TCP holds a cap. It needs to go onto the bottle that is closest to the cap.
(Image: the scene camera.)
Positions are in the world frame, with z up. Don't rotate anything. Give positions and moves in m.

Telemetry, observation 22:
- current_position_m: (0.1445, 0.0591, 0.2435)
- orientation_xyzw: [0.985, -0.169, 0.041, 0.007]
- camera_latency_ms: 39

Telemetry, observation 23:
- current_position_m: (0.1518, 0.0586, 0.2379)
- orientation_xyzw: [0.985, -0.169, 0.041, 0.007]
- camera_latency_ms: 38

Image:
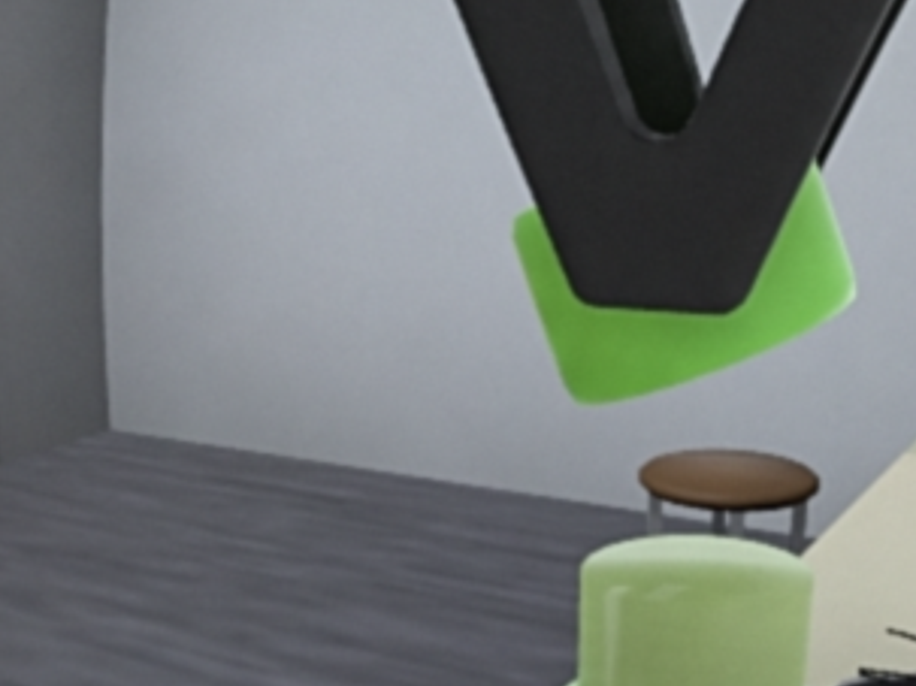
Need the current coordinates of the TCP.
(0.1518, 0.0586, 0.2379)
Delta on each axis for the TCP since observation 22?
(0.0073, -0.0005, -0.0056)
